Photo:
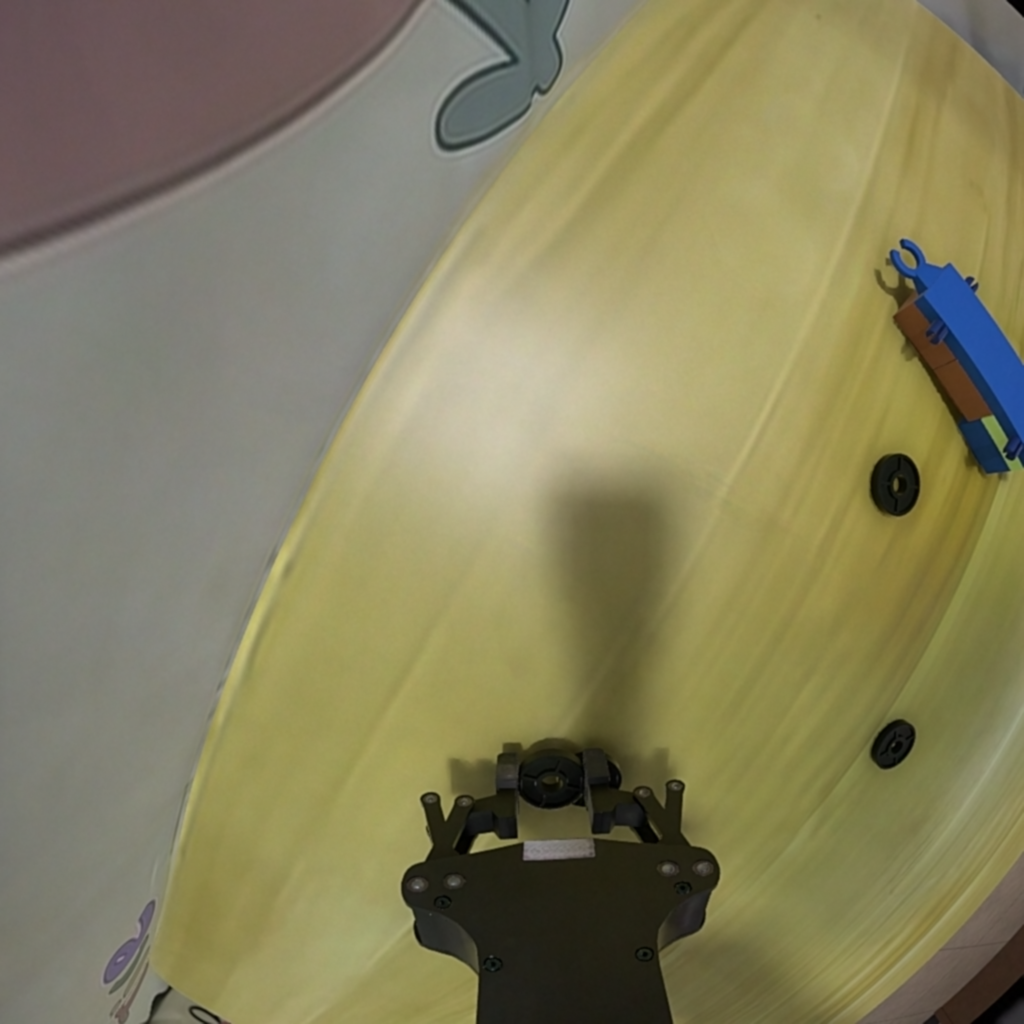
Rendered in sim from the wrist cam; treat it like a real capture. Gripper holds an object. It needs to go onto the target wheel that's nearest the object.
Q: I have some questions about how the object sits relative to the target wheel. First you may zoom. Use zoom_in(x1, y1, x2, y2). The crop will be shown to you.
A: zoom_in(390, 620, 660, 890)
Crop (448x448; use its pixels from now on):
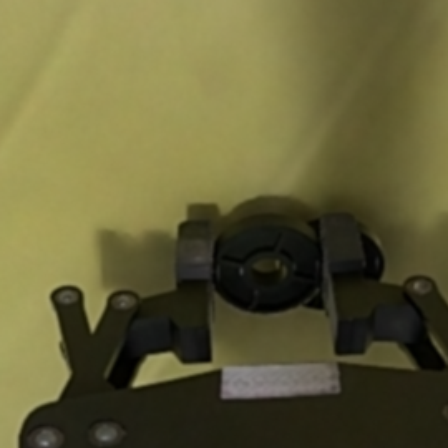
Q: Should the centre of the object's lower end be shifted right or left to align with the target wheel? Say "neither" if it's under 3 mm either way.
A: right
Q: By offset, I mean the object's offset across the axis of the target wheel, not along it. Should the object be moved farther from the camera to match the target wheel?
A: Yes
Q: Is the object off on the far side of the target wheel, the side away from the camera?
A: No
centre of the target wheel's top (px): [331, 271]
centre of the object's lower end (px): [266, 258]
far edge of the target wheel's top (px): [335, 311]
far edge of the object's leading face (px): [272, 300]
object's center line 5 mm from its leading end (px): [267, 270]
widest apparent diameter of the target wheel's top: 108 px
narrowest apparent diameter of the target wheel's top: 82 px
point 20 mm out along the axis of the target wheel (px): [340, 320]
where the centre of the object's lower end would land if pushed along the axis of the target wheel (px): [266, 244]
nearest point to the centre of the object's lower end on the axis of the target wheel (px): [334, 285]
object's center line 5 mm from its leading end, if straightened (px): [267, 270]
